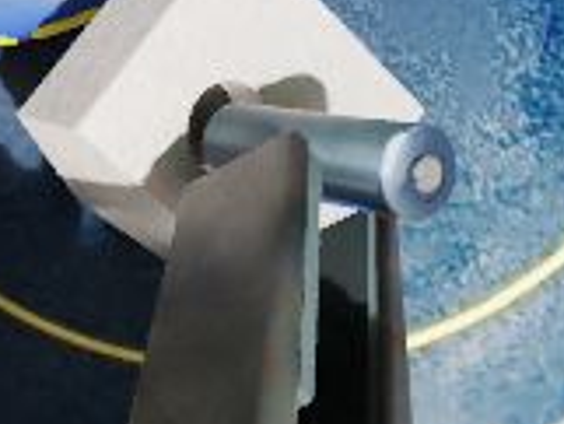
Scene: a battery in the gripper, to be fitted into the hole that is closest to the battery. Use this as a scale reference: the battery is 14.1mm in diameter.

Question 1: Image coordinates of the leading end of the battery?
[235, 141]
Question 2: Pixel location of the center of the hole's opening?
[229, 128]
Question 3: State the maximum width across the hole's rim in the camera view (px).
96
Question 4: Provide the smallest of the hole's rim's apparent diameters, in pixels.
82
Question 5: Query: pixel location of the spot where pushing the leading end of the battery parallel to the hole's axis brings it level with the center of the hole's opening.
[226, 140]
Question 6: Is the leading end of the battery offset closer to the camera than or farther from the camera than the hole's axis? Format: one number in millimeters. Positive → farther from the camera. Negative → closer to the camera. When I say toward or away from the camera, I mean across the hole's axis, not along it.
-0.1
